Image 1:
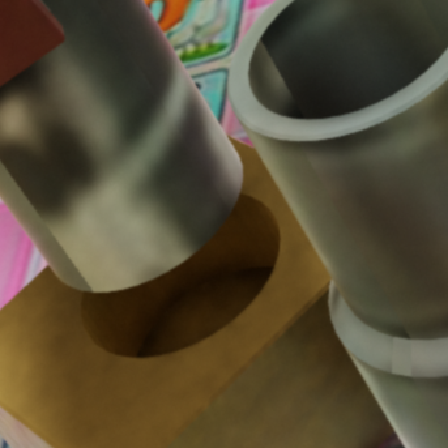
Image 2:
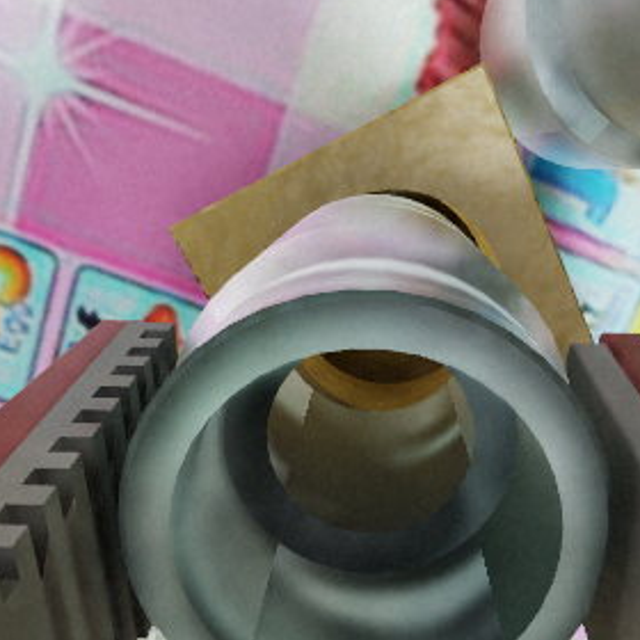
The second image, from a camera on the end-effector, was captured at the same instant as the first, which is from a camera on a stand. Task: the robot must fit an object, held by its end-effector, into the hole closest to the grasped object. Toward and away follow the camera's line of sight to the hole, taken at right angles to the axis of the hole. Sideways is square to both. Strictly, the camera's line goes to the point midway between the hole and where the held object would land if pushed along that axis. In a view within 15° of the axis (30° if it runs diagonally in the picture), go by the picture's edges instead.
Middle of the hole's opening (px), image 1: (178, 272)
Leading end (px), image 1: (144, 211)
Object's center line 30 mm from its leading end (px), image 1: (55, 76)
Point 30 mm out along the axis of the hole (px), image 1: (95, 145)
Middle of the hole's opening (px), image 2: (394, 306)
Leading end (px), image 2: (375, 318)
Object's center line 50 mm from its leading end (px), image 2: (371, 425)
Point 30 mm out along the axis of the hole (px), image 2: (405, 345)
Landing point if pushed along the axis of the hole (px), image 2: (374, 305)
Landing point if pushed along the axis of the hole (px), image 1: (176, 259)

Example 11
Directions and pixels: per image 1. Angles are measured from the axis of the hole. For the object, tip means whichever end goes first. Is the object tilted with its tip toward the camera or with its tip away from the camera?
It's tilted 2° with its tip toward the camera.

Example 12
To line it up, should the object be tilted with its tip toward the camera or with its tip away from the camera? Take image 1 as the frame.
Tilt it 2° with its tip away from the camera.

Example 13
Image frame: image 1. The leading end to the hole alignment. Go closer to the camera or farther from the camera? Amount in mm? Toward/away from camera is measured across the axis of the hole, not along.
Closer, 3.3 mm

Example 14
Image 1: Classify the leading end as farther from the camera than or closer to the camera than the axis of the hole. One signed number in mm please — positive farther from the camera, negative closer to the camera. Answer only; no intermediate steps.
3.3

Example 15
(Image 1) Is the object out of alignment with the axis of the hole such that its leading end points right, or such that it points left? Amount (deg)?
0°

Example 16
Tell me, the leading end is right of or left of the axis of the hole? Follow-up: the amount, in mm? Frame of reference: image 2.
Left, 3.4 mm
